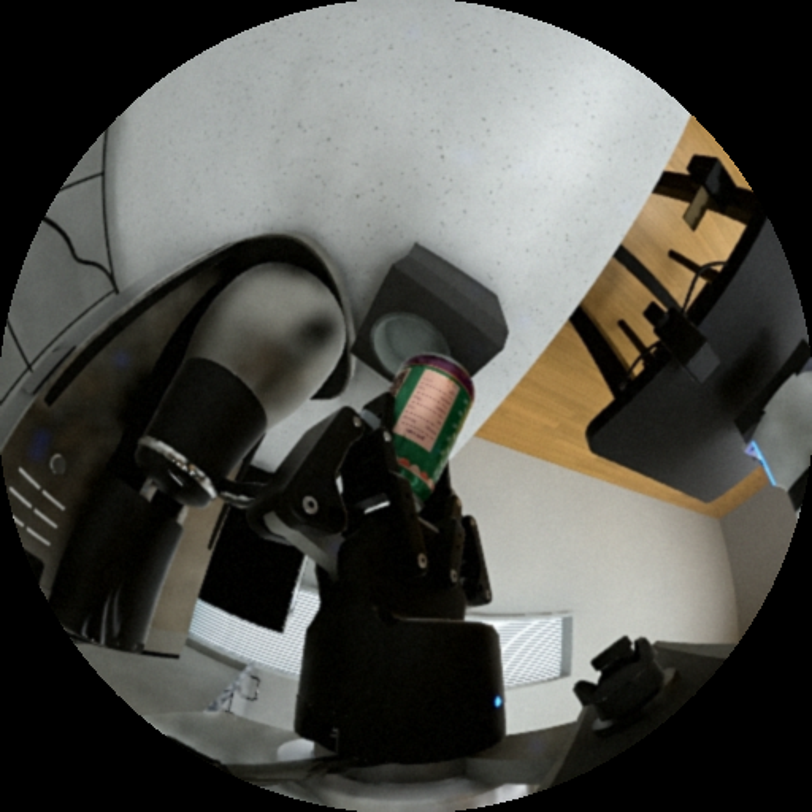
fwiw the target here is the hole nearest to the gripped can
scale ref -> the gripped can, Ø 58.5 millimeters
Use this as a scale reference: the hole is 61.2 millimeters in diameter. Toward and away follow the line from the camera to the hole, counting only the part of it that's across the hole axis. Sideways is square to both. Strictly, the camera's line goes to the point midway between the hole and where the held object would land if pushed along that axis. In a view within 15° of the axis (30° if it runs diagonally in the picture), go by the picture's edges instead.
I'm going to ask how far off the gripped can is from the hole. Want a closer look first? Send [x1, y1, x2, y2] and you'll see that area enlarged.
[280, 250, 560, 530]
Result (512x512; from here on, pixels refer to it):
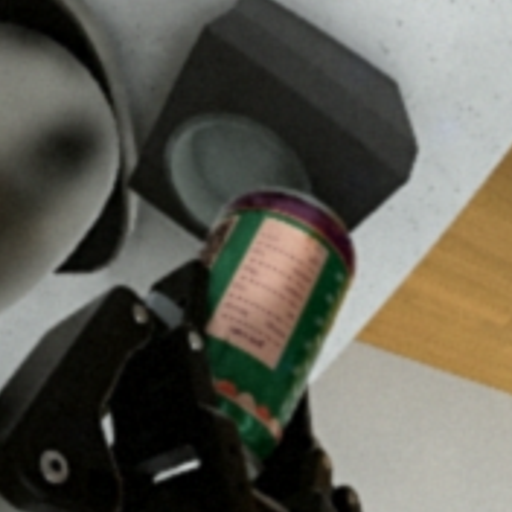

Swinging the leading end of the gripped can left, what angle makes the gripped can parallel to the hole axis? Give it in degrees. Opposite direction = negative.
-3

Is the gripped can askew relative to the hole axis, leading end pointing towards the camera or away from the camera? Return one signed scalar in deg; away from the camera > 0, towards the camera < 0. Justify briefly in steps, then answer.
If it were straight, the gripped can would be seen about 44° from end-on
It's seen about 52° from end-on
Its back end leans 52 - 44 = 8° away from the camera, so its leading end points towards the camera
So: -8
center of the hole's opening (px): (234,186)
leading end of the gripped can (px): (291,235)
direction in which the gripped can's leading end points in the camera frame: [0.42, -0.75, 0.51]
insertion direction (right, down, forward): [0.43, -0.67, 0.61]
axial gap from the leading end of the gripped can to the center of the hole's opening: 10.2 mm
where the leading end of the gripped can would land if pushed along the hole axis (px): (300,220)
